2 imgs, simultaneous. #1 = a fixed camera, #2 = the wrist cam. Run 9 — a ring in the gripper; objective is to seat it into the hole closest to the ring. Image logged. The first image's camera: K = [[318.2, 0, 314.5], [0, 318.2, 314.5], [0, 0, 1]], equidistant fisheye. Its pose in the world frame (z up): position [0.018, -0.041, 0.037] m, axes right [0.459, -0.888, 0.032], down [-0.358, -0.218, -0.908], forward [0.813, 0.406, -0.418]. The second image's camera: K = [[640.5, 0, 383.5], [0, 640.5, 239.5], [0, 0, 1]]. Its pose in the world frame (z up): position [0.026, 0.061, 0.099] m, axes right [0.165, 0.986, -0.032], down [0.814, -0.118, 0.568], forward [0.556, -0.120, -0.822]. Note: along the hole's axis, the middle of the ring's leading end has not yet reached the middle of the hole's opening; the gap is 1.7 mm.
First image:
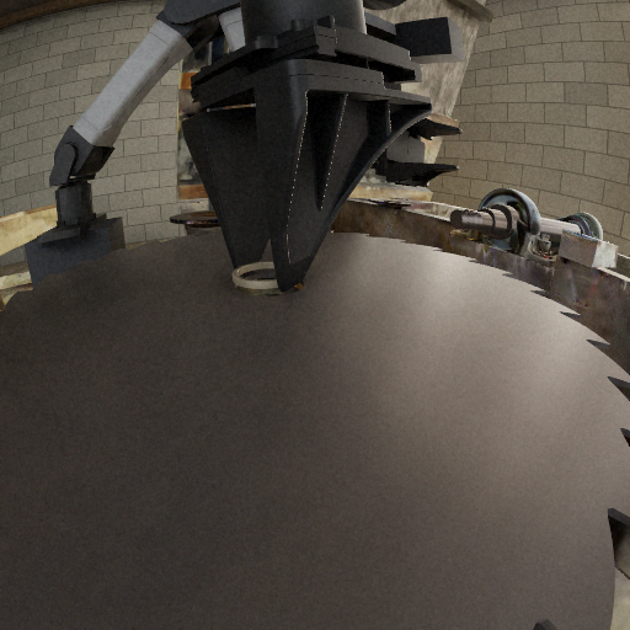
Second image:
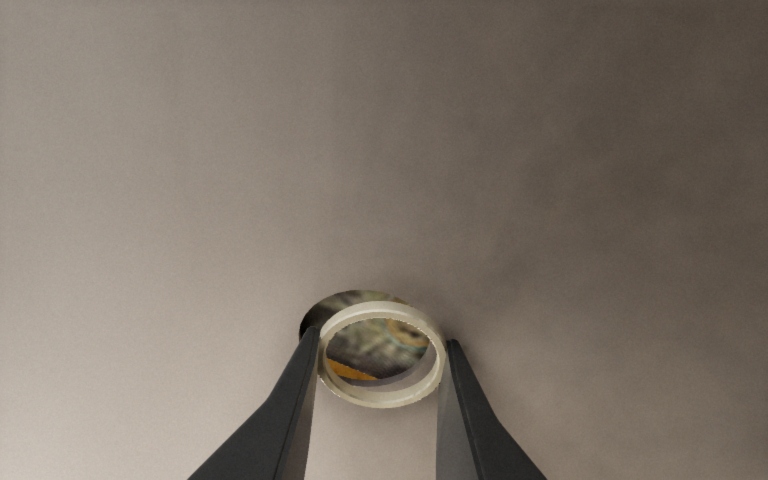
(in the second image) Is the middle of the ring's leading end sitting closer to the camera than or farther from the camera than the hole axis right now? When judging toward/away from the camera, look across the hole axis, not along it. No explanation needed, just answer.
Farther
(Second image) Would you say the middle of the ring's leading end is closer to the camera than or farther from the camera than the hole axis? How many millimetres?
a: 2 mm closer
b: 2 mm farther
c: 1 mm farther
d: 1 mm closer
b
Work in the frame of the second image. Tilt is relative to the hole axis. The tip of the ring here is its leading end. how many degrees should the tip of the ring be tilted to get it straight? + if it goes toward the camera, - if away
+2°
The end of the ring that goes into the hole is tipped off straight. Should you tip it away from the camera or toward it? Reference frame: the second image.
toward
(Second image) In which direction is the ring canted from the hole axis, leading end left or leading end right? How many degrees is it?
Left, 1°
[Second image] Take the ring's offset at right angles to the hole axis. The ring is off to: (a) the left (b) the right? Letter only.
b
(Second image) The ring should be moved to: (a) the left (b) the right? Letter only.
a
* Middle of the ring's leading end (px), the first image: (266, 277)
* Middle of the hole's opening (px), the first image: (269, 283)
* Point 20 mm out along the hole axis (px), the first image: (269, 239)
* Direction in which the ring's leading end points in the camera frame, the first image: [-0.01, 0.90, 0.43]
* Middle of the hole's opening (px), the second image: (364, 340)
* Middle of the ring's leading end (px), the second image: (381, 352)
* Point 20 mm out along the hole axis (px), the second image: (358, 408)
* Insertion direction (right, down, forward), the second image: [0.03, -0.57, 0.82]
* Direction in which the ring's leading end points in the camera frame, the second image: [0.02, -0.54, 0.84]
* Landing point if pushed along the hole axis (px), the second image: (381, 346)
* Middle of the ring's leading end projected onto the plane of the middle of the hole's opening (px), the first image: (266, 280)
